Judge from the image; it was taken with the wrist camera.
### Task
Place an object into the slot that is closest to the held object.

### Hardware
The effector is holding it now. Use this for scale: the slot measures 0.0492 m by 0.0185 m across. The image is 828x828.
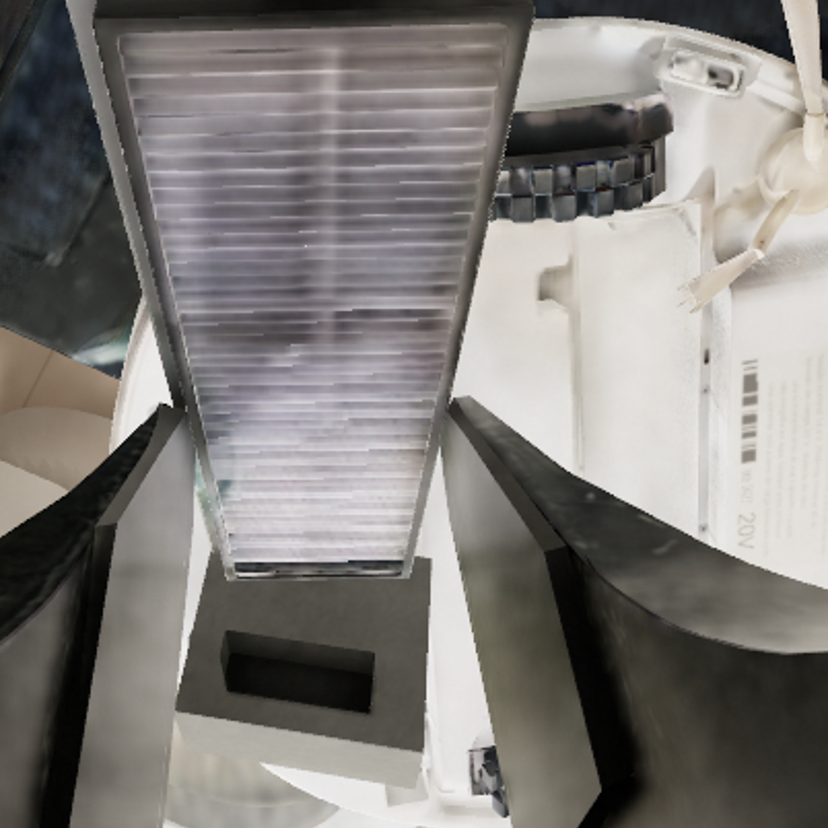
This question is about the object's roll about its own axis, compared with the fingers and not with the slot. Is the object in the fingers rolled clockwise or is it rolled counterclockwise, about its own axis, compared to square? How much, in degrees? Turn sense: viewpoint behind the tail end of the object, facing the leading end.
Clockwise, 1°

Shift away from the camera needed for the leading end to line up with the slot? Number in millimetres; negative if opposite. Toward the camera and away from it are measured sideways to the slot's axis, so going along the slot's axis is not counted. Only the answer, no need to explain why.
+11.1

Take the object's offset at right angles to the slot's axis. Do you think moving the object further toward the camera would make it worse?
Yes

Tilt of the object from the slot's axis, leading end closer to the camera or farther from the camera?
Farther

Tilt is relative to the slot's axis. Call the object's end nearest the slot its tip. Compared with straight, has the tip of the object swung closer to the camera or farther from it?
farther

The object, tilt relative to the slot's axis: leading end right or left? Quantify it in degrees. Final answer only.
0°

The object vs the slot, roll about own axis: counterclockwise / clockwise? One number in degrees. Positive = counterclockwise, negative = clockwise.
+9

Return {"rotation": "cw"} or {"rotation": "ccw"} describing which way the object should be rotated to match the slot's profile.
{"rotation": "cw"}

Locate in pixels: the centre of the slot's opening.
[295, 670]

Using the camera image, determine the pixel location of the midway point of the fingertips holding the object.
[310, 396]

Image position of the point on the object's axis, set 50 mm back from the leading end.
[305, 449]

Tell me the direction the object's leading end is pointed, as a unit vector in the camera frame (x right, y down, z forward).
[0.03, 0.65, 0.76]

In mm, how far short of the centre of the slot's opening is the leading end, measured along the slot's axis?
103.1 mm

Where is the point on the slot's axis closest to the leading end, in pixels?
[283, 508]

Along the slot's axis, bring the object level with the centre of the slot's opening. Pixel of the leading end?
[314, 707]

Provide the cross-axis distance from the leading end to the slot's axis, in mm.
12.3 mm
